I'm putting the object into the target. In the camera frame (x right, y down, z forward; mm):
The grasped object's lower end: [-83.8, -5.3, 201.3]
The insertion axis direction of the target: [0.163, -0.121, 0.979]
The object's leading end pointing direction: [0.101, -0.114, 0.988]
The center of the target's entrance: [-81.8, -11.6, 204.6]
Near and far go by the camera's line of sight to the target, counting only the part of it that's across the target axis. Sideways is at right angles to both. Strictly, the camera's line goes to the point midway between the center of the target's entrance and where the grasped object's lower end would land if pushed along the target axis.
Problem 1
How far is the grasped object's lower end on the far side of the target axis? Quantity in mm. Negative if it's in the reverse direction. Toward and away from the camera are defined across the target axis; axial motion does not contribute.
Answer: 2.1
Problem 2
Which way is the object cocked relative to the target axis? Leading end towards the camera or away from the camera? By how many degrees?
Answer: 4 degrees away
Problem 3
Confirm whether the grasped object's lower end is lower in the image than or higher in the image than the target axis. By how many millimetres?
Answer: 5.6 mm lower
